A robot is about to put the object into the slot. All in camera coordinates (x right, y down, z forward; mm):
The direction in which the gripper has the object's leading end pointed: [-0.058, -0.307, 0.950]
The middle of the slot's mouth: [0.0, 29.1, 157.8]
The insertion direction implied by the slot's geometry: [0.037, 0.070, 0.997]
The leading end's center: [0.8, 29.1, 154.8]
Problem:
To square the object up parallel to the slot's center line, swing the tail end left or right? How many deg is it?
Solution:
Left, 5°

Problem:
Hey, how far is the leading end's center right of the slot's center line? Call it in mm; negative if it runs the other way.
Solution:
0.9

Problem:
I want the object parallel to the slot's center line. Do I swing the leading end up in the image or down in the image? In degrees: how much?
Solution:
Down, 22°
